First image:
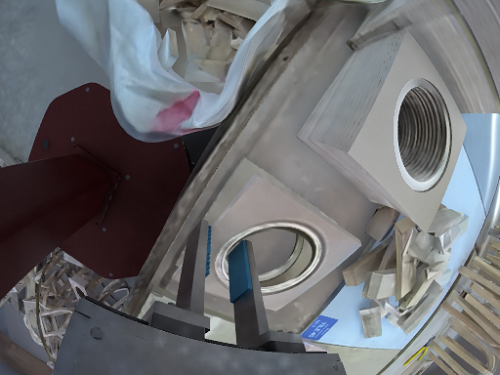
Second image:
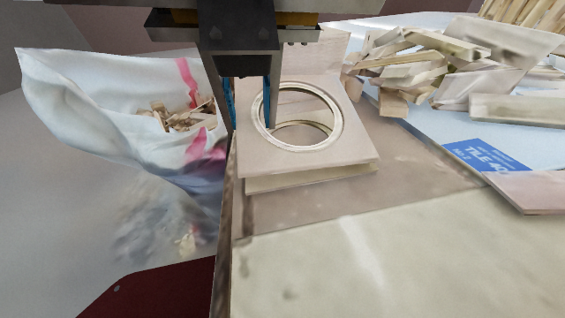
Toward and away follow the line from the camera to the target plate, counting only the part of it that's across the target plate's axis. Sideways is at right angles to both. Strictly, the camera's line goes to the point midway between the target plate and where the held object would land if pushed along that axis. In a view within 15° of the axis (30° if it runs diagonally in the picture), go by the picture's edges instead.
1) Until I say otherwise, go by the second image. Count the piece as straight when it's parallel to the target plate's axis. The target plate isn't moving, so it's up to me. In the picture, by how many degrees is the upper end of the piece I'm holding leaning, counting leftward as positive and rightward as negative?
-10°
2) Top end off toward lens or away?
toward
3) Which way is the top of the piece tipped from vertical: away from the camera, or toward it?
toward
